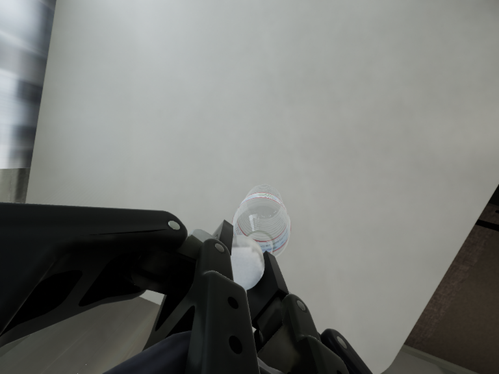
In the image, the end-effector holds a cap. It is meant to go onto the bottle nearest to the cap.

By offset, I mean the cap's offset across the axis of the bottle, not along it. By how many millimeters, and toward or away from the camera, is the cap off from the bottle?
12.7 mm toward the camera.
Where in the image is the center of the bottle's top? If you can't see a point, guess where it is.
[258, 251]
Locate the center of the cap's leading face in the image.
[238, 257]
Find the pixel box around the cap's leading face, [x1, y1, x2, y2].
[214, 234, 262, 280]
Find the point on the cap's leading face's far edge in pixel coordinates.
[234, 280]
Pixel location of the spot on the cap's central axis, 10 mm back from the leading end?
[238, 267]
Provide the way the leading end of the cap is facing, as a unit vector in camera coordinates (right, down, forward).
[-0.06, -0.14, 0.99]
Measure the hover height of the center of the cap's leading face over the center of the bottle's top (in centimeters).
3.71
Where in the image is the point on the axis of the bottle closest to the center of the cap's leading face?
[254, 282]
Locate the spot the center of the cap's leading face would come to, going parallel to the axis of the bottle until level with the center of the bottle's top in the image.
[246, 233]
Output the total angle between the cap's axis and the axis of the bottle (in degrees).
9
